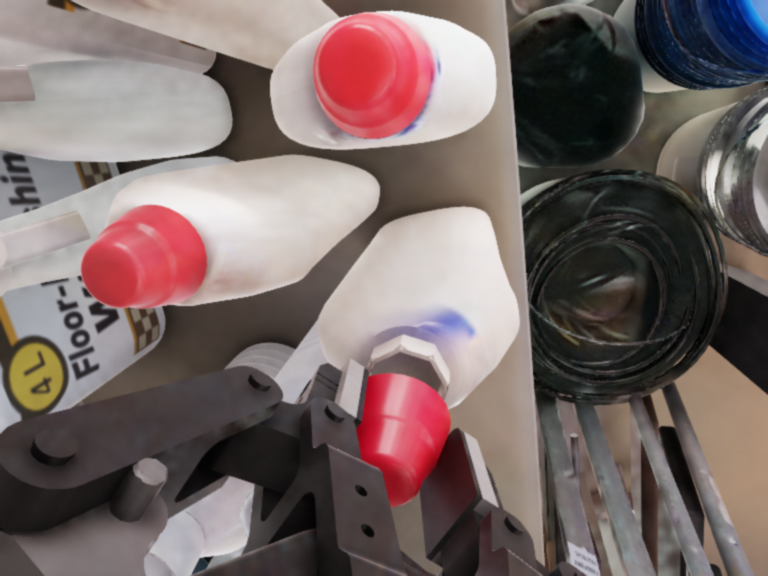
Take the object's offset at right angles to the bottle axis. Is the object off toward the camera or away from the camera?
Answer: away from the camera
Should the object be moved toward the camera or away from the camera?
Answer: toward the camera
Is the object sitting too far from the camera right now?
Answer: Yes
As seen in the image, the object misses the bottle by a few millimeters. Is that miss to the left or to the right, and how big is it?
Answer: To the left, 1.0 mm
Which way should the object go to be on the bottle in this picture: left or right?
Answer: right
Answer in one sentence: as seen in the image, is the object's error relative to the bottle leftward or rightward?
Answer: Its error is leftward.
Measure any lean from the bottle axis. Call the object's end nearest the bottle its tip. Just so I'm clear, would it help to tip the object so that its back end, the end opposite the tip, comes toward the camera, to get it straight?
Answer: Yes
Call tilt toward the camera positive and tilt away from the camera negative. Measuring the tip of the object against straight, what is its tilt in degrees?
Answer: +11°
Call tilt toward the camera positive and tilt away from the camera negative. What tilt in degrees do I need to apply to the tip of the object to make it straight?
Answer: -11°
